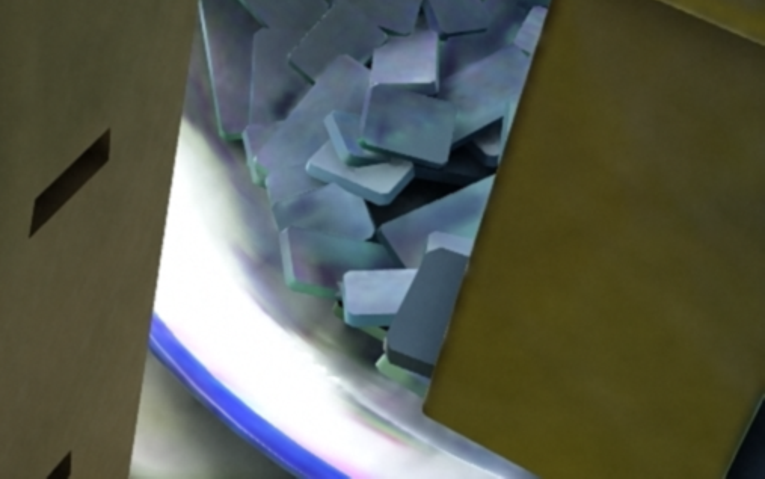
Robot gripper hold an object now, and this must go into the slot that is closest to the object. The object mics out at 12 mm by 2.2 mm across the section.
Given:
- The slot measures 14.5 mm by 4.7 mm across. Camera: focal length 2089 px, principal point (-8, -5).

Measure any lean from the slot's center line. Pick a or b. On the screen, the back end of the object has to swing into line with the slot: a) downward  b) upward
a

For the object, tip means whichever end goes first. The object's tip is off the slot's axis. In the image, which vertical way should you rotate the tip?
Up

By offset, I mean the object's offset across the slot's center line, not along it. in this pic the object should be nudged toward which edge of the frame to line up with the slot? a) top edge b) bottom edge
b

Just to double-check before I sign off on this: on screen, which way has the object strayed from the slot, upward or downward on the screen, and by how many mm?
Upward, 4 mm

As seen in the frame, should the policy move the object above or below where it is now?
Below

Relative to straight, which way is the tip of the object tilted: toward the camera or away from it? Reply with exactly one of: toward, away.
away

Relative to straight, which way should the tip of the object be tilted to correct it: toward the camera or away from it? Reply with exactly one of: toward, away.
toward

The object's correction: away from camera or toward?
Toward the camera.
